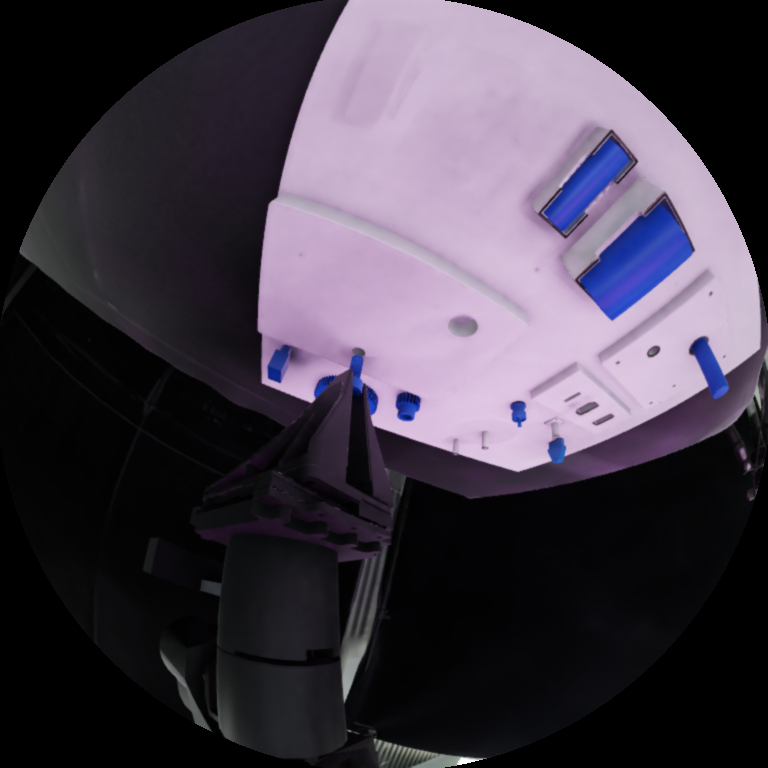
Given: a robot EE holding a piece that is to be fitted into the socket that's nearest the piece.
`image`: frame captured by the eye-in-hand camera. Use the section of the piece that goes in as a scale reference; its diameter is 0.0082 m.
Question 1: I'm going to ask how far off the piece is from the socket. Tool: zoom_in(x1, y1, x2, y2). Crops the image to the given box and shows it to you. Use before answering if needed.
zoom_in(300, 310, 400, 410)
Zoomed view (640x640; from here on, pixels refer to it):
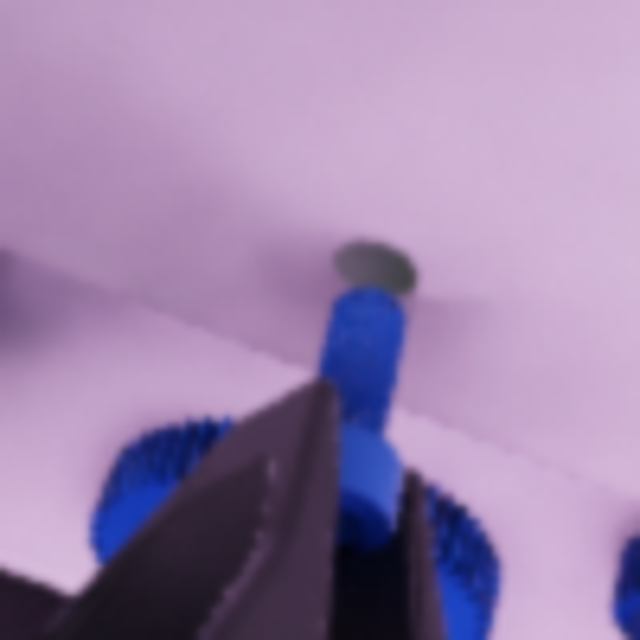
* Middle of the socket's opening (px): [374, 270]
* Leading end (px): [369, 313]
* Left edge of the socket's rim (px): [334, 257]
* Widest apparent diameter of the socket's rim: 85 px
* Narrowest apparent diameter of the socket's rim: 52 px
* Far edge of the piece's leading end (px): [362, 338]
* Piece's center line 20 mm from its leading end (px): [342, 460]
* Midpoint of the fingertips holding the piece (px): [327, 455]
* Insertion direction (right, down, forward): [0.19, -0.82, 0.54]
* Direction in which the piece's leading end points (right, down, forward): [0.08, -0.79, 0.61]
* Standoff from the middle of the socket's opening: 3.4 mm
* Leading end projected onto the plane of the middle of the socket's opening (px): [377, 289]
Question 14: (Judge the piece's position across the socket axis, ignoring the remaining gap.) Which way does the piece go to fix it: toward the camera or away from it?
Toward the camera, 3.0 mm.
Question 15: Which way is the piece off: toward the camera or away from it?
Away from the camera, 3.0 mm.
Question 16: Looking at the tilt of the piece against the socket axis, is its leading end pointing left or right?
Left
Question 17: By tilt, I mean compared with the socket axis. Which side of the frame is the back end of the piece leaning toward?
Right
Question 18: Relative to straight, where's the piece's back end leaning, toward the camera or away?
It's leaning toward the camera.
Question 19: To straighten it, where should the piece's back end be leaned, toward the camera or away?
It should be leaned away from the camera.
